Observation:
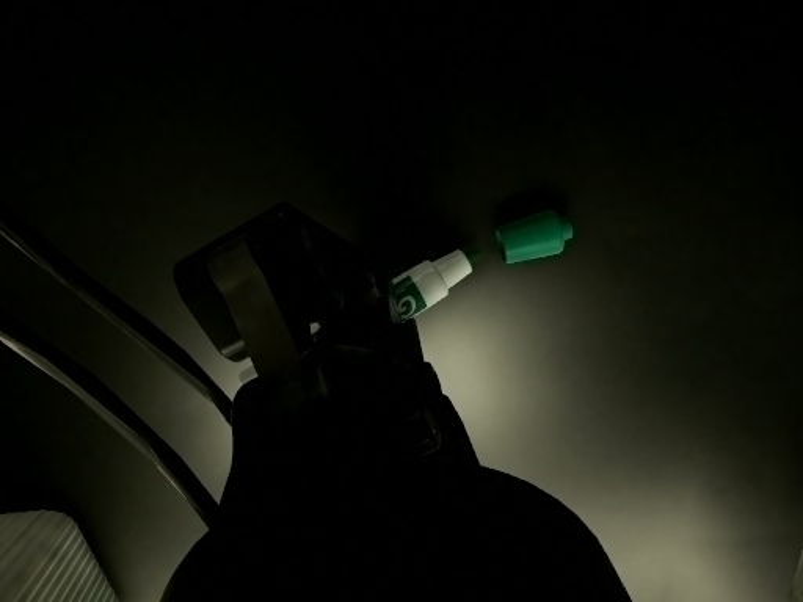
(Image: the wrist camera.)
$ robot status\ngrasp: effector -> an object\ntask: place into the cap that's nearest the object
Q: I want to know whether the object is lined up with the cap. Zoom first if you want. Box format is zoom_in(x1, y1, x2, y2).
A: zoom_in(380, 200, 540, 360)
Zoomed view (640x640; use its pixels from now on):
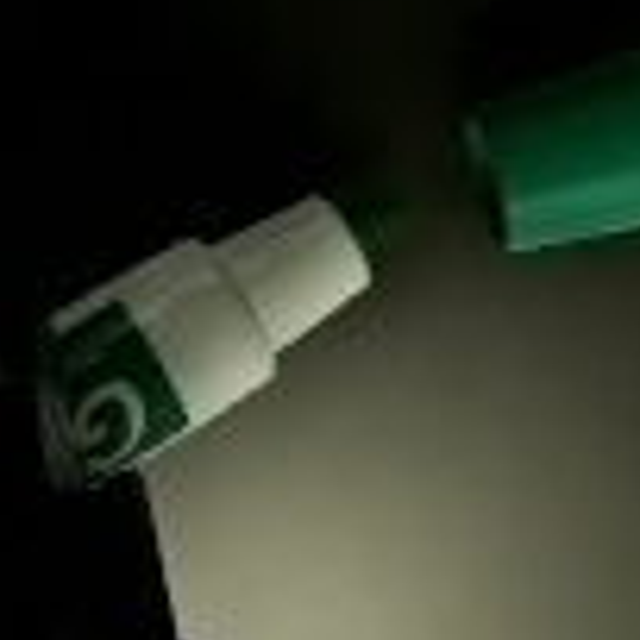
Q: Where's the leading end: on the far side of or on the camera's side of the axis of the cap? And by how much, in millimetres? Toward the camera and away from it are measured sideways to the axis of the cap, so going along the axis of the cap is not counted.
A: Hard to tell from this view: probably between 1.0 mm to the camera's side and 17.0 mm to the far side. A closer look or another angle would help.
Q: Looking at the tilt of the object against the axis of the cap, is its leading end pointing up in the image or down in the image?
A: Up
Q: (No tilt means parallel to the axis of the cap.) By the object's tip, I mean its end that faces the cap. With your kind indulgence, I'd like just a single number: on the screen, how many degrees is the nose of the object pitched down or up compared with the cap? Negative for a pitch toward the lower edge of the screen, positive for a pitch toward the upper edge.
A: +16°
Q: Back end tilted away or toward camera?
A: toward
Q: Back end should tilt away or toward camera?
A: away
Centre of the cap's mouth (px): (485, 181)
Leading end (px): (398, 205)
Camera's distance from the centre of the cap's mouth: 19.8 cm
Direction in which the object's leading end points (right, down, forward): [0.85, -0.52, 0.07]
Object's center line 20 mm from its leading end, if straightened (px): (216, 254)
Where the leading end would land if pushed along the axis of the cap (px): (482, 182)
